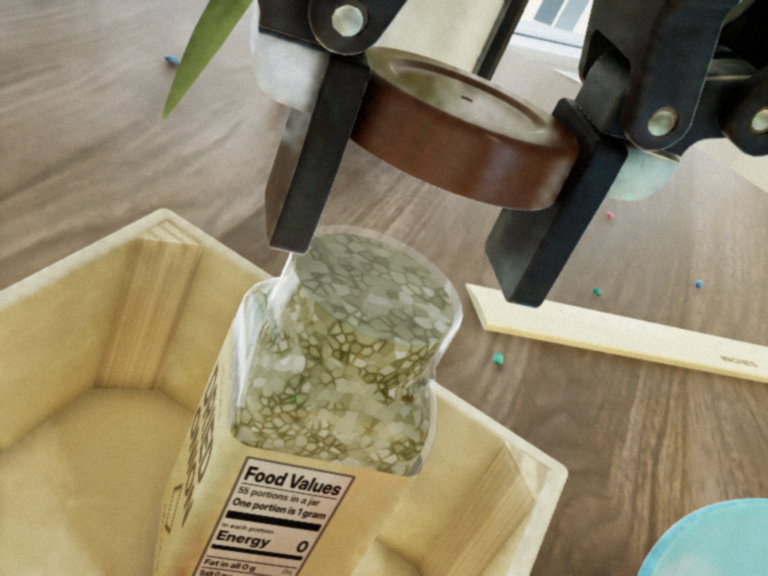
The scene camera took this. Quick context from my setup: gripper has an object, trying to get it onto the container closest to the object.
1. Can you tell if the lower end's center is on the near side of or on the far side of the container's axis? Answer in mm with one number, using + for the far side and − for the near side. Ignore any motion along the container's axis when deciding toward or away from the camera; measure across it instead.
6.1
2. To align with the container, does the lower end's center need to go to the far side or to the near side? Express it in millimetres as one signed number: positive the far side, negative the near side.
-6.1
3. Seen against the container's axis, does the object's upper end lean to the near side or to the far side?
Far side
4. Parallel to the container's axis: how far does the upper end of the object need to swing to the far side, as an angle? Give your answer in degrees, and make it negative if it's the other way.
-7
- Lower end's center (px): [443, 152]
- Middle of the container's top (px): [379, 280]
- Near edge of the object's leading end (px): [425, 185]
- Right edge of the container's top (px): [463, 322]
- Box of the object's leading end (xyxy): [330, 99, 553, 212]
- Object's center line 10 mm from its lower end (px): [464, 102]
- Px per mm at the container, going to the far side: 2.7
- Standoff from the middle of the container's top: 27.8 mm
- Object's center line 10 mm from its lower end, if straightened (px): [466, 105]
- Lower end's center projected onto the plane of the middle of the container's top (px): [386, 265]
